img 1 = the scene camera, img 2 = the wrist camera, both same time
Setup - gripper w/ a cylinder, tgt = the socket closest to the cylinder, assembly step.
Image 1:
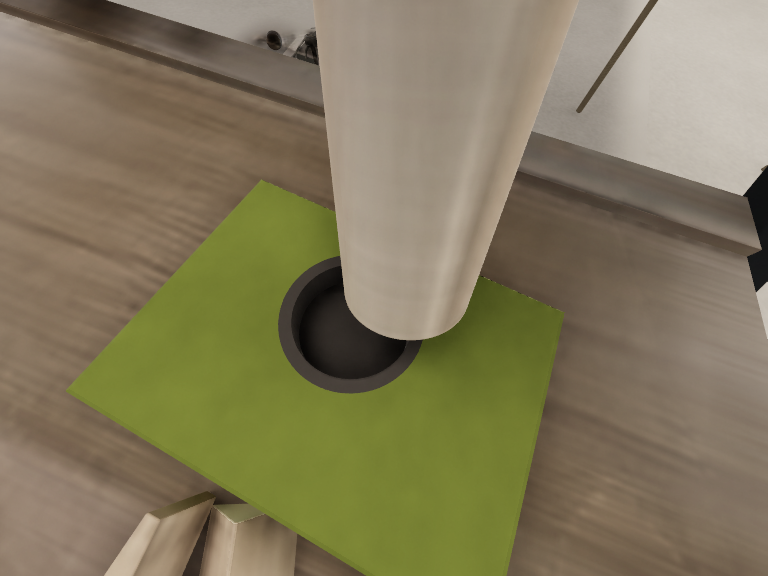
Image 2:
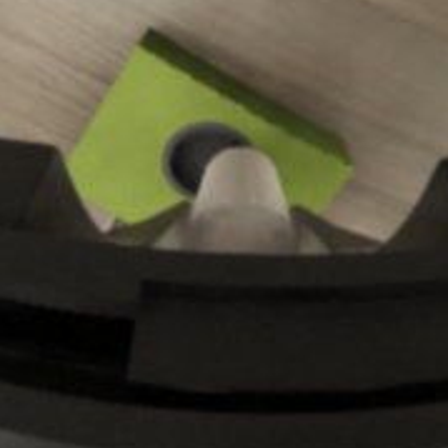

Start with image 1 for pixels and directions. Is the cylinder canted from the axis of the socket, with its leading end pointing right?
Yes
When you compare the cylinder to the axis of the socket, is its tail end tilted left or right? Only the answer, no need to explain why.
Left
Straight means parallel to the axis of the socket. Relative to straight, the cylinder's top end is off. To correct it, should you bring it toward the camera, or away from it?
toward
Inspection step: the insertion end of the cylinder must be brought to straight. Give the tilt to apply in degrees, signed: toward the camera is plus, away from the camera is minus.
-17°
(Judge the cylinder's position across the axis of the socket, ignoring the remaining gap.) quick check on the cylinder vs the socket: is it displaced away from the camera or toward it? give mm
away from the camera, 3.1 mm
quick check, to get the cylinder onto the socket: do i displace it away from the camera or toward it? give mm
toward the camera, 3.1 mm
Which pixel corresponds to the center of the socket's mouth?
(353, 316)
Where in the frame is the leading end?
(406, 288)
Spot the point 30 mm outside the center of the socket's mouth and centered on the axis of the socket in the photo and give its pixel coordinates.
(349, 262)
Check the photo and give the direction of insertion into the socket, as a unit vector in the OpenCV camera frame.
[-0.07, 0.43, 0.90]
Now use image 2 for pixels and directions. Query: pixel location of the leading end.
(240, 181)
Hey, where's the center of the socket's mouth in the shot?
(209, 164)
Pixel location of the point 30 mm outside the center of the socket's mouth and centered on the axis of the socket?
(205, 200)
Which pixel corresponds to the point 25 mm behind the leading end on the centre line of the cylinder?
(240, 196)
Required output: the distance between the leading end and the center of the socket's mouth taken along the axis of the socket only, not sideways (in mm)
15.8
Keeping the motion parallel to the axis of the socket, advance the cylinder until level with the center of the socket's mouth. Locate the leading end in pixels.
(240, 164)
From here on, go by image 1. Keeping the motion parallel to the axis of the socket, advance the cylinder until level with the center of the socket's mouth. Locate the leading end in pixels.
(398, 312)
